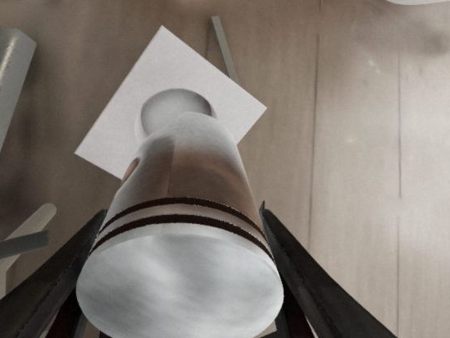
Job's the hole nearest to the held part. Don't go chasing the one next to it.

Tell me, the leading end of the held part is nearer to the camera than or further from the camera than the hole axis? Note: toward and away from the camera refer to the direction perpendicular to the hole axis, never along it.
Further
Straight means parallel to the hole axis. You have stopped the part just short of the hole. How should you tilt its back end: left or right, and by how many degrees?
Right, 6°
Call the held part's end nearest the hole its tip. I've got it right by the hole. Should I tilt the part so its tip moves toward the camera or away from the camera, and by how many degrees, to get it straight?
Tip away from the camera, 8°
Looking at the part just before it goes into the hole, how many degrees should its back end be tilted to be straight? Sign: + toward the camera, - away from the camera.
+8°
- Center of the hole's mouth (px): x=177, y=129
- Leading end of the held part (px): x=187, y=156
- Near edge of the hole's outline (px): x=173, y=88
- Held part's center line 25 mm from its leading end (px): x=186, y=185
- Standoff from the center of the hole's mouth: 37 mm
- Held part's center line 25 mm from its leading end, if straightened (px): x=190, y=179
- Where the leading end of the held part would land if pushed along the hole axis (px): x=184, y=134
